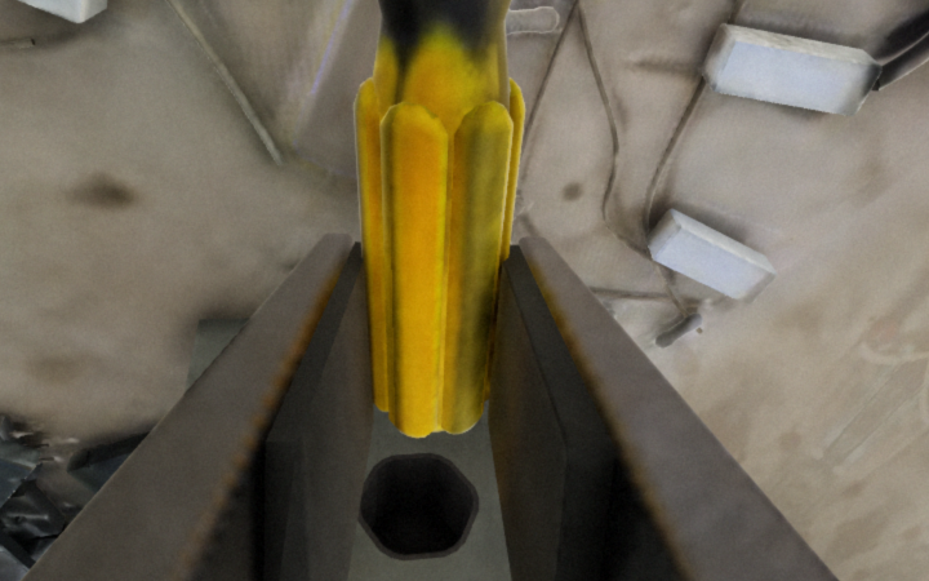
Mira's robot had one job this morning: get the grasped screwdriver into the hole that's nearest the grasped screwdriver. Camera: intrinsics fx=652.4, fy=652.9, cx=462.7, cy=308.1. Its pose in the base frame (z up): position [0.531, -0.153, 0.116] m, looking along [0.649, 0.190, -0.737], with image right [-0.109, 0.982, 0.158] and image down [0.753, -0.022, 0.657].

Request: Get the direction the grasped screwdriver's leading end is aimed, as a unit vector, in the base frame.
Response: [1.00, 0.05, 0.05]
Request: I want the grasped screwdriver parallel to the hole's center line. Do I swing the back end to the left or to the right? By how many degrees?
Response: 3° right
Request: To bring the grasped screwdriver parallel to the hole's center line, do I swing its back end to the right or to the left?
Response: right
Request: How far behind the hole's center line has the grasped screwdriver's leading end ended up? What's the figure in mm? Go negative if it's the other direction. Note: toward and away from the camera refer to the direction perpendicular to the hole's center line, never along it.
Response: 0.3
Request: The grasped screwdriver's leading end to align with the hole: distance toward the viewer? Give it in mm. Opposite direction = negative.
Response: 0.3
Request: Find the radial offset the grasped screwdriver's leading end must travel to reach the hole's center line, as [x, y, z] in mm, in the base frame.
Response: [0.0, -0.4, 0.2]
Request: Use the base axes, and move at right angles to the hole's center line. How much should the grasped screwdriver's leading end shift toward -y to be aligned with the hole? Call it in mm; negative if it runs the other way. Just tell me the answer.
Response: 0.4
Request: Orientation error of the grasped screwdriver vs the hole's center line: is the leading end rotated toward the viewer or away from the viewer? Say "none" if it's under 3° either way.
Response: none
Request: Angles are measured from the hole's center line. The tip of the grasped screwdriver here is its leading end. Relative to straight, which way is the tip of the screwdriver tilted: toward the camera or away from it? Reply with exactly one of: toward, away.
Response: toward
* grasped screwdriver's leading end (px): (431, 402)
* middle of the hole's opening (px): (417, 502)
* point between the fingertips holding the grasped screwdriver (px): (434, 336)
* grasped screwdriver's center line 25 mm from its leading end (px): (435, 269)
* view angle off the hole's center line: 33°
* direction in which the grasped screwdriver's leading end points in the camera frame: [-0.05, 0.78, 0.62]
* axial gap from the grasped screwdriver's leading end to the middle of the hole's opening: 27.1 mm
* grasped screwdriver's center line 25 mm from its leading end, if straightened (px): (446, 274)
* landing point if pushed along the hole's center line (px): (419, 501)
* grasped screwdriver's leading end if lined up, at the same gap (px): (428, 403)
